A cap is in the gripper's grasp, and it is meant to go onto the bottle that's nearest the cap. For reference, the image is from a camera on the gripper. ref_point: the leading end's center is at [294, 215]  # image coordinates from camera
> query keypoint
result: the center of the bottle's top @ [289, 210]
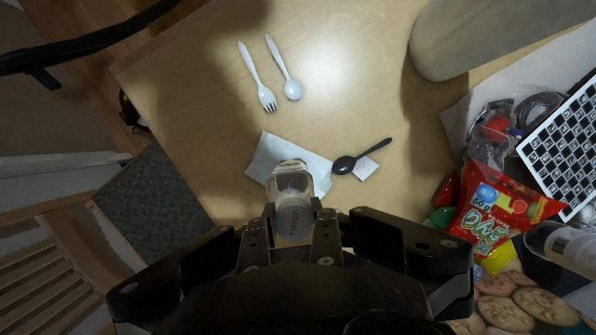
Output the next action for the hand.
Swing the cap's back end 4.3 degrees away from the camera, pivoting on its leading end. Shift the cap 4.9 mm left and 2.3 mm away from the camera. Then push it straight on.
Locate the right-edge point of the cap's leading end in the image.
[313, 215]
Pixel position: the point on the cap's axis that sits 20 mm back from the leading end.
[294, 223]
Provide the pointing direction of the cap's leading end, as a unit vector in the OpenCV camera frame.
[-0.01, -0.07, 1.00]
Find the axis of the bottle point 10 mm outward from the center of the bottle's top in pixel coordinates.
[289, 214]
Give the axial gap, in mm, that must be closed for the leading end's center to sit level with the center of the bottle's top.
Unclear from this far: probably 1 to 21 mm. A closer look would help.
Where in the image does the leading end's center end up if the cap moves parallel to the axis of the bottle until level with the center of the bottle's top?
[294, 208]
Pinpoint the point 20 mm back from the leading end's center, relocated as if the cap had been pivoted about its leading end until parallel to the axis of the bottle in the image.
[294, 225]
